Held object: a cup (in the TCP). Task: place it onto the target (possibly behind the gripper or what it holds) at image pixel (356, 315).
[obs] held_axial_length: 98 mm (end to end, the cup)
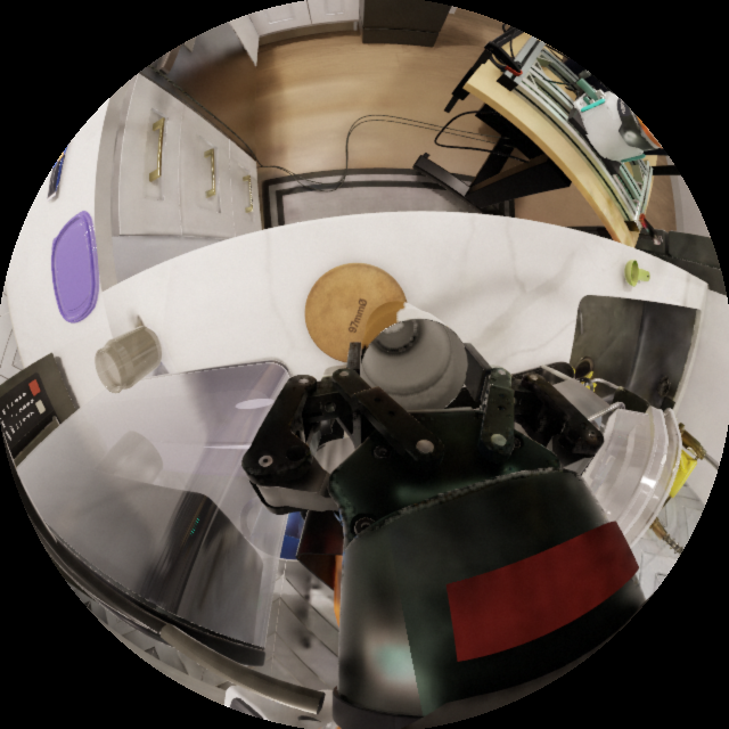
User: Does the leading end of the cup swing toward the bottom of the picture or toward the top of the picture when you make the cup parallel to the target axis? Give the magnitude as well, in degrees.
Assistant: Down, 1°
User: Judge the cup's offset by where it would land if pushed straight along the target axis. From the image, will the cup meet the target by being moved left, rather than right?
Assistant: Yes
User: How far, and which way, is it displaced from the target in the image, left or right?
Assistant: 36.2 mm right
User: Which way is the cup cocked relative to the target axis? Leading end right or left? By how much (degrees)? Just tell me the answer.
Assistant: Right, 1°
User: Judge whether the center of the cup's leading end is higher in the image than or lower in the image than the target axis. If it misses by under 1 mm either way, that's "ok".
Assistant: Lower
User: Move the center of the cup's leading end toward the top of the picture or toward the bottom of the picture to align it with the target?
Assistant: Up
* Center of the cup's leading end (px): (394, 328)
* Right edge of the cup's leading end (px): (419, 328)
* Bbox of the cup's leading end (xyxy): [369, 304, 419, 351]
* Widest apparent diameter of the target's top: 104 px
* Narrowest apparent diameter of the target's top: 100 px
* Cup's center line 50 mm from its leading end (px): (403, 346)
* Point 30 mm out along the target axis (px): (356, 323)
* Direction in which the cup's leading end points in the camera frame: [-0.02, -0.40, 0.91]
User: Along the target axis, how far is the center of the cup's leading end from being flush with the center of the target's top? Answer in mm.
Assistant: Hard to tell from nearly end-on: roughly 0 to 7 mm. A look from the side would help.
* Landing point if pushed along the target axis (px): (394, 327)
